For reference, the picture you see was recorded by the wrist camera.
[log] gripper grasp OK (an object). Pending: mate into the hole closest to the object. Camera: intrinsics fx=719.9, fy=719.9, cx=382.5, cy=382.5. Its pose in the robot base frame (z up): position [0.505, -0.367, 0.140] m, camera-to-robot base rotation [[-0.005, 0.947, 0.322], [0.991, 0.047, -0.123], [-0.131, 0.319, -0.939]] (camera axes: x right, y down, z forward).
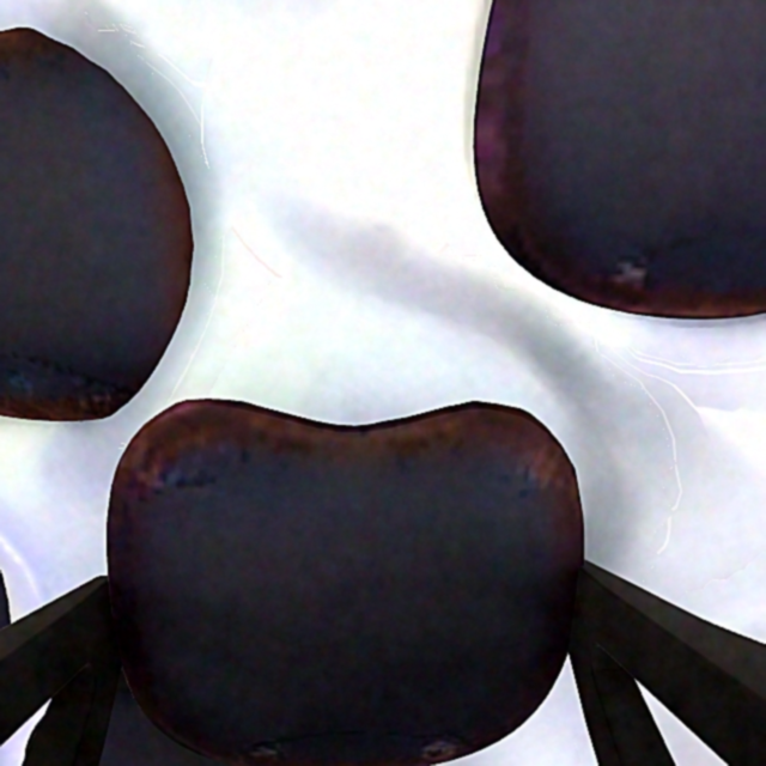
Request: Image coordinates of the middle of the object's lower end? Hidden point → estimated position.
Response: (344, 591)
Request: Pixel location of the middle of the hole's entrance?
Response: (430, 520)
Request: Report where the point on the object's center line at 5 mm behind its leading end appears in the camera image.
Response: (344, 612)
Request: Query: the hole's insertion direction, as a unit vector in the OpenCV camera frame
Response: [0.13, -0.32, 0.94]
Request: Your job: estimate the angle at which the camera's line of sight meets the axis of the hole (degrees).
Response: 30
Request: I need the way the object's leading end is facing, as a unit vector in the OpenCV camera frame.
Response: [-0.05, -0.40, 0.92]
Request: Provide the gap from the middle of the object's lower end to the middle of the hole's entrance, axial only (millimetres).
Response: 26.4
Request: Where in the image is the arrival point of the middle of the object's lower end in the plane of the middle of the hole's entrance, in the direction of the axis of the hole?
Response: (368, 514)
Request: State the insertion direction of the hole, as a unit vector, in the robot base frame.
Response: [0.00, 0.00, -1.00]
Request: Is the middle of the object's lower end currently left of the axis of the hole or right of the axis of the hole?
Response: Left
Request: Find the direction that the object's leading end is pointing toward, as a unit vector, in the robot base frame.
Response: [-0.08, -0.18, -0.98]
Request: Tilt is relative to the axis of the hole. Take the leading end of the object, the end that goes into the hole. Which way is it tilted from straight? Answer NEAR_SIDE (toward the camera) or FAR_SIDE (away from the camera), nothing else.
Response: NEAR_SIDE
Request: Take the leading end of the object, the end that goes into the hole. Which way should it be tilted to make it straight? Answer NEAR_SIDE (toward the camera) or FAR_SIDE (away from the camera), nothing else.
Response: FAR_SIDE
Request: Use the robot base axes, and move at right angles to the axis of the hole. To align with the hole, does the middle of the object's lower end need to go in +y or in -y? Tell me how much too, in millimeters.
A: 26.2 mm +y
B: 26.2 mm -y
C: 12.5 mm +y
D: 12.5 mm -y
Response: C
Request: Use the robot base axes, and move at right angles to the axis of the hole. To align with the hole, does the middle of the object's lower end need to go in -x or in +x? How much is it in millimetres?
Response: 0.4 mm +x
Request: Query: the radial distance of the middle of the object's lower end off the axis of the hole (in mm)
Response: 12.5
